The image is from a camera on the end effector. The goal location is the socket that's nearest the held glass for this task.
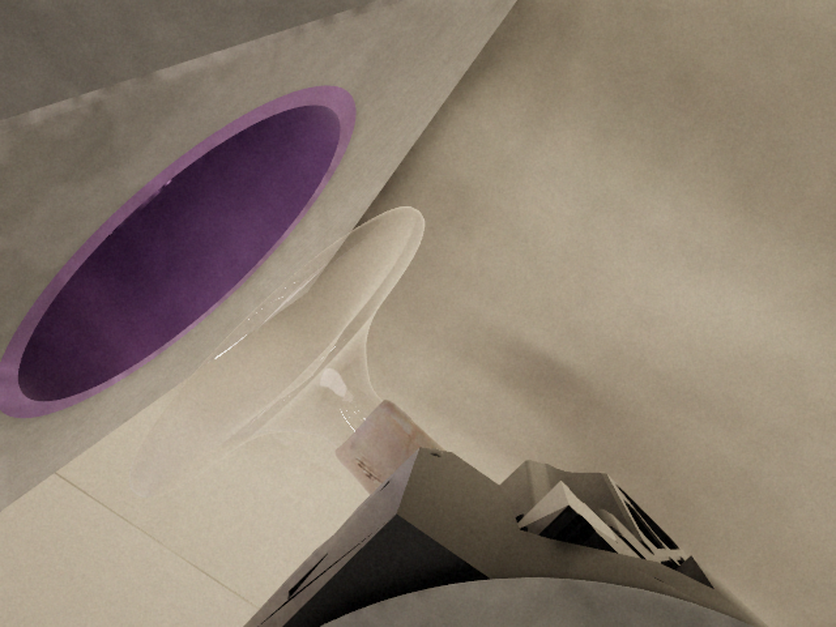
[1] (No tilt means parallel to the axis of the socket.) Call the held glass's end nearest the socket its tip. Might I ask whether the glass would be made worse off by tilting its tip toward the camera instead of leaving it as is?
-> No
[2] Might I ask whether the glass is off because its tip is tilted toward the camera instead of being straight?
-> No
